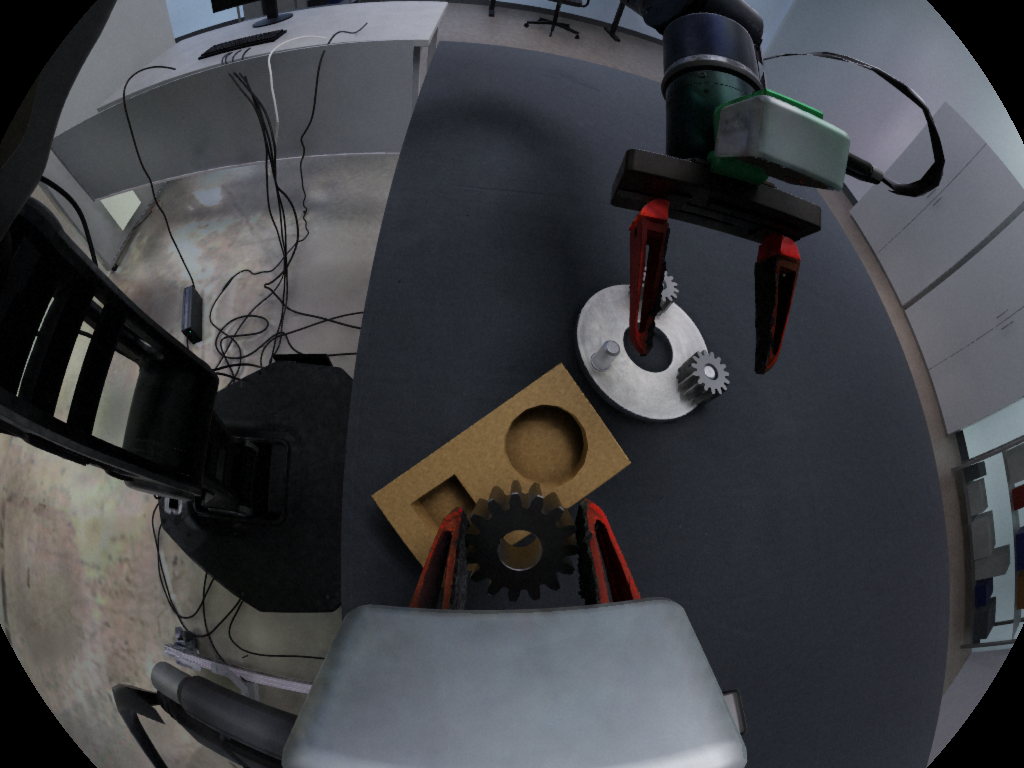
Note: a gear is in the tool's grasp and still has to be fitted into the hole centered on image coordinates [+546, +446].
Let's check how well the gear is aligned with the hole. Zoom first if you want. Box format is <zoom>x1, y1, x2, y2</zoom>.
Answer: <zoom>370, 290, 680, 600</zoom>
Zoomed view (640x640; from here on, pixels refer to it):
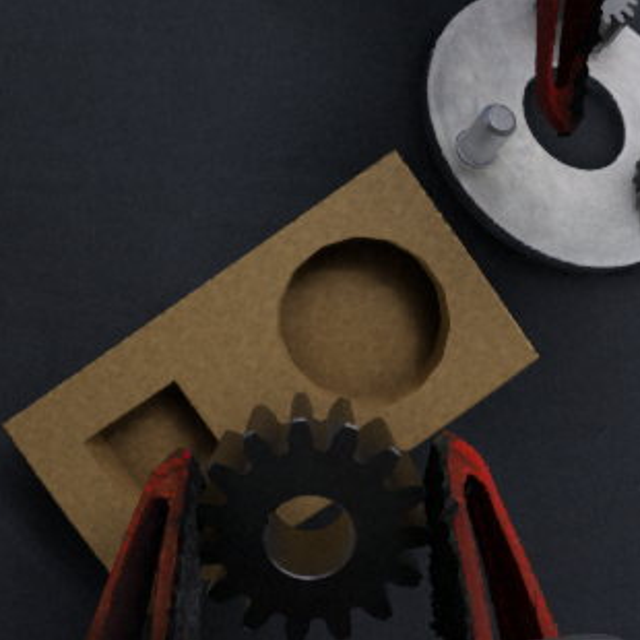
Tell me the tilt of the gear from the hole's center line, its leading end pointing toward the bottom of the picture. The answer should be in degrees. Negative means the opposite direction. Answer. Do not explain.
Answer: 0.7
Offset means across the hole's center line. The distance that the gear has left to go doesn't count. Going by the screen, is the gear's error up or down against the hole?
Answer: The error is down on the screen.
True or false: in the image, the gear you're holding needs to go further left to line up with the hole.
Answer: False
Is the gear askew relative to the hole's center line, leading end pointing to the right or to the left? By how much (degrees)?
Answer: 0.5° left
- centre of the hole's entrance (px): (363, 323)
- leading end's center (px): (309, 495)
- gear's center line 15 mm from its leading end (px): (309, 519)
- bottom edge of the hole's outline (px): (363, 409)
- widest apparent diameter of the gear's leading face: 211 px
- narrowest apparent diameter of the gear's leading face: 196 px
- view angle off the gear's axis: 17.5°
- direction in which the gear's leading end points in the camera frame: [0.02, 0.07, 1.00]
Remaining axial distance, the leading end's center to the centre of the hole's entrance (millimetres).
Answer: Can't tell exactly from nearly end-on: about 35 to 56 mm. A look from the side would settle it.
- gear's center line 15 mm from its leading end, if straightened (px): (308, 520)
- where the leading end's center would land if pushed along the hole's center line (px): (311, 440)
